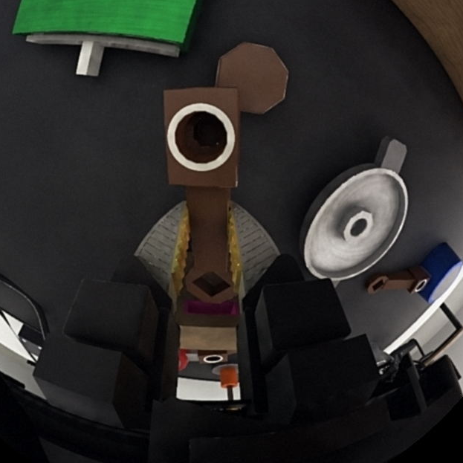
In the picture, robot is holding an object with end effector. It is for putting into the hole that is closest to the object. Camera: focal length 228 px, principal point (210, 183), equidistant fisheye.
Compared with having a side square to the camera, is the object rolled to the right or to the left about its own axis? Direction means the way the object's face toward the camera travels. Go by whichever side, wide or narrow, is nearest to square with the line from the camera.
Left

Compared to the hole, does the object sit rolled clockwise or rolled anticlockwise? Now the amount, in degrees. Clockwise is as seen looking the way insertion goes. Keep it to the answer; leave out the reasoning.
11° clockwise

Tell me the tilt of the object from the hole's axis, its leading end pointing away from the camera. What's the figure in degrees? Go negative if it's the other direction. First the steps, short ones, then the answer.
Leading end at (212, 297)
50 mm back along its center line: (212, 236)
If it were straight, that would be at (223, 238)
The difference has a component of 1.2 px further from the camera
At about 1.06 px/mm, that's 1.2 / 1.06 = 1.1 mm
Its rear end leans asin(1.1 / 50) = 1° that way, so its leading end points nearer to the camera
So: -1

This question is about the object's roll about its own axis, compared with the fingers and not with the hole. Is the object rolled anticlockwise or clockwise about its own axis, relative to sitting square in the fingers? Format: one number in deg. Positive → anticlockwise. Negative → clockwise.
-9
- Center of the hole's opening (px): (211, 307)
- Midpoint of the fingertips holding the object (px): (208, 214)
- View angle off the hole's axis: 37°
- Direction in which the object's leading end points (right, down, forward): [0.01, 0.94, 0.34]
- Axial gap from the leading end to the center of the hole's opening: 11.9 mm
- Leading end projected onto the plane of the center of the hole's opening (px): (210, 307)
